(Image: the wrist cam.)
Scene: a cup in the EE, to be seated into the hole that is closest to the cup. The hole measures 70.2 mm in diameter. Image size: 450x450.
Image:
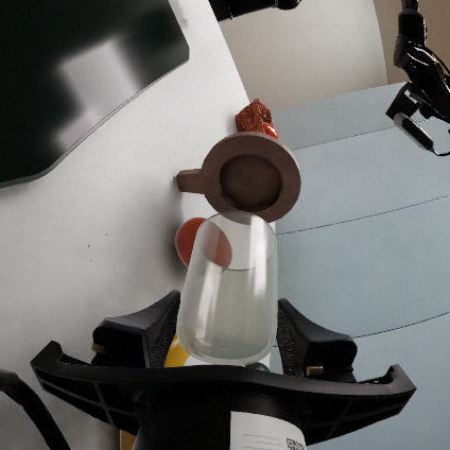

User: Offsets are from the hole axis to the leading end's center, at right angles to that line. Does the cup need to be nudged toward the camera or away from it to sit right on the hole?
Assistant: Toward it

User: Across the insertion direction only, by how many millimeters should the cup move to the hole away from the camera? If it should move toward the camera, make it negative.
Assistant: -15.1 mm

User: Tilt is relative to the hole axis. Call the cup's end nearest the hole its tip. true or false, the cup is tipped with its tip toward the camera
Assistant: false

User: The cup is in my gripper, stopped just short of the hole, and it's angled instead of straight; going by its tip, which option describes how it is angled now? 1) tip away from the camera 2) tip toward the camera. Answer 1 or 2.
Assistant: 1

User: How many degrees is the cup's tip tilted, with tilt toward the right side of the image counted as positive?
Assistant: -6°

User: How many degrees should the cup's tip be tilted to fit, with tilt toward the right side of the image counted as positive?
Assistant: 6°
